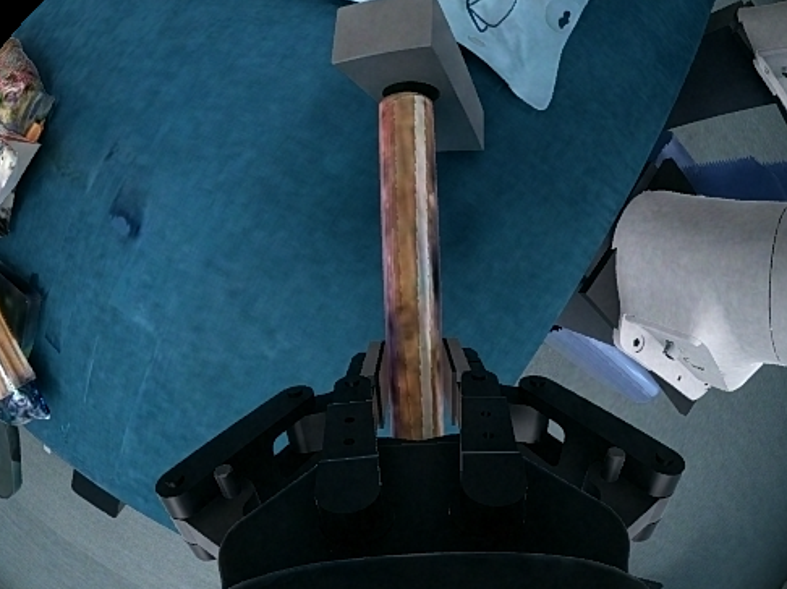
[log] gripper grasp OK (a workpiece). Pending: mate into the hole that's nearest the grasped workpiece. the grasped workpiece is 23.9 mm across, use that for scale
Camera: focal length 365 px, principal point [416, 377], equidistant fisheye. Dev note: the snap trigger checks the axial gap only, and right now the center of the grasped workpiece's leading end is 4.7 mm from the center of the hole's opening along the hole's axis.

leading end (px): [405, 102]
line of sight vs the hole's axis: 63 degrees
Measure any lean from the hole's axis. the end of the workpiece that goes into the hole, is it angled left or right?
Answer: left
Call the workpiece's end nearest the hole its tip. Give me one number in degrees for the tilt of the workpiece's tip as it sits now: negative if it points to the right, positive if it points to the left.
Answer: +3°
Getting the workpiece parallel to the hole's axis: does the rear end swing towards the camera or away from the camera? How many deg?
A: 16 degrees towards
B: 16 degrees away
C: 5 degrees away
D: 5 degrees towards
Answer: C
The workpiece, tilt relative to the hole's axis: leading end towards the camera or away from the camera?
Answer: away
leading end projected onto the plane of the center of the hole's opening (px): [405, 94]
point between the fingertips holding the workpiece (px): [415, 366]
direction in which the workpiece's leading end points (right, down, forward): [-0.04, -0.97, -0.22]
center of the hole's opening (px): [411, 93]
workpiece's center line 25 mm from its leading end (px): [407, 149]
